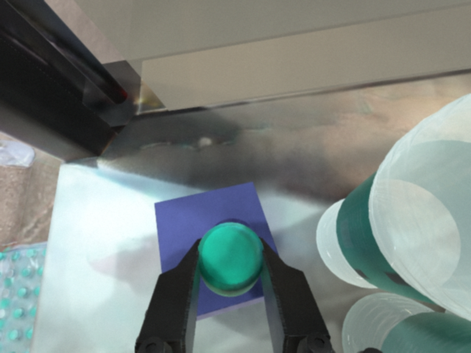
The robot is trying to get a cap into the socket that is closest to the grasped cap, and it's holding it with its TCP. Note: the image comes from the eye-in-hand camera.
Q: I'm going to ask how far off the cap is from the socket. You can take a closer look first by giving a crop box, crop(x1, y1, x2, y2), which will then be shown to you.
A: crop(90, 163, 280, 353)
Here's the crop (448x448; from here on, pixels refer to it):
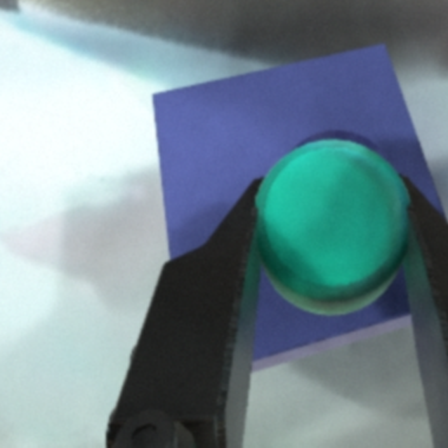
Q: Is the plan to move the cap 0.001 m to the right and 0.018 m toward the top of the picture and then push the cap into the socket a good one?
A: Yes. It's already straight, so go ahead.
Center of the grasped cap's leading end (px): (331, 235)
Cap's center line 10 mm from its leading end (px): (332, 223)
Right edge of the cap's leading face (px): (403, 236)
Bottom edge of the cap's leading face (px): (330, 315)
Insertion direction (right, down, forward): [-0.03, 0.53, 0.85]
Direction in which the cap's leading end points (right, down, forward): [-0.04, 0.54, 0.84]
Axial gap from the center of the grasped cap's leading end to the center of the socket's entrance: 0.023 m
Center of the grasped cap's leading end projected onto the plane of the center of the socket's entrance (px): (330, 258)
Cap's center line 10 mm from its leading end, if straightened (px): (331, 223)
